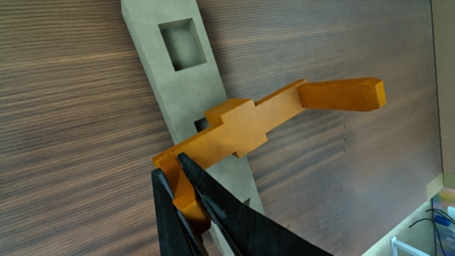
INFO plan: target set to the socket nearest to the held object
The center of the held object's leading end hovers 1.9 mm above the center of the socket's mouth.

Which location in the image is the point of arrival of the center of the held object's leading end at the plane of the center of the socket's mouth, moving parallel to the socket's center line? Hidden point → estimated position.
[223, 122]
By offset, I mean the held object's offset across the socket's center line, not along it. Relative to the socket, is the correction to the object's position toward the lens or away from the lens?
Toward the lens
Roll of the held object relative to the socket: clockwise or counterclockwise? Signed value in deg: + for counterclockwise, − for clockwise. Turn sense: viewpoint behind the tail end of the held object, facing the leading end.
6.1
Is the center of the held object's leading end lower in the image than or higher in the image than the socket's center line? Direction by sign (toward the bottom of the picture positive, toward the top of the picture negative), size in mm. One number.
-9.5
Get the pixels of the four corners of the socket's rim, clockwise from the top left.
[193, 121], [223, 110], [235, 147], [207, 160]
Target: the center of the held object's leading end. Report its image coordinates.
[225, 123]
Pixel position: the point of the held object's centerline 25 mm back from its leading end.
[241, 127]
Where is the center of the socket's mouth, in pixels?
[215, 135]
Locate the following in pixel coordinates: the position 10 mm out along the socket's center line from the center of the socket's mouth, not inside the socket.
[221, 136]
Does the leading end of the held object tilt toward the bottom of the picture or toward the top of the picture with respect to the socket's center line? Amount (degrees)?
4.0 degrees up
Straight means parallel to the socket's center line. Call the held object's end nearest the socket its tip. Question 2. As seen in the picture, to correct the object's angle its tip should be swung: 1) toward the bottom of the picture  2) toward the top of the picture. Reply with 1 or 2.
1
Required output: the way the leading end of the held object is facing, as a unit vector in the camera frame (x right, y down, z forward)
[-0.40, -0.13, 0.91]
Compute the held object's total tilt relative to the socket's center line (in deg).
4.1
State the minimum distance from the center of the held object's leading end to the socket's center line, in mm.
10.6
